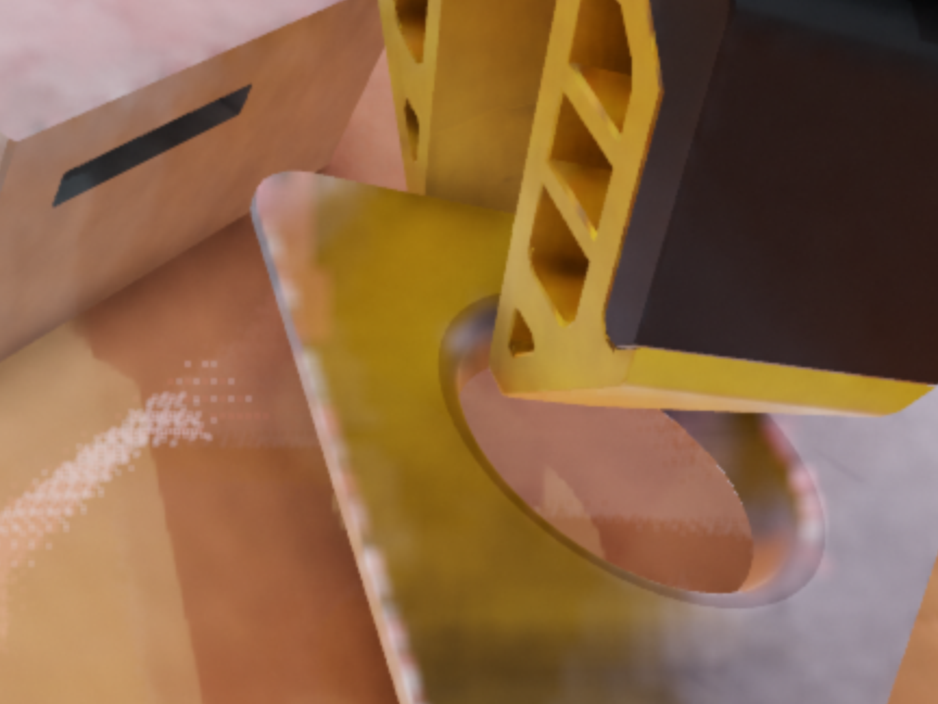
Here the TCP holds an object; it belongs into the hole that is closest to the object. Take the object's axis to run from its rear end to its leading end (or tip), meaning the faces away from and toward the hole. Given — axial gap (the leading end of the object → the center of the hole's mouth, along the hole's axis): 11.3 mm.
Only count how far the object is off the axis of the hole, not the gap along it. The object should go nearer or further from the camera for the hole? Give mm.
Nearer, 3 mm.

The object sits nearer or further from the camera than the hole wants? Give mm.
Further, 3 mm.

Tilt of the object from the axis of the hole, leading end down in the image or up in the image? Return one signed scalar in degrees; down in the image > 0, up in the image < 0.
-0.1

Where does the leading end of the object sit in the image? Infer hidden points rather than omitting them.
(265, 182)

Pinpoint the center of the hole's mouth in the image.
(160, 140)

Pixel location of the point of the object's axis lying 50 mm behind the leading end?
(651, 454)

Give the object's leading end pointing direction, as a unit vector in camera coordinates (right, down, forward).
[-0.80, -0.58, 0.18]
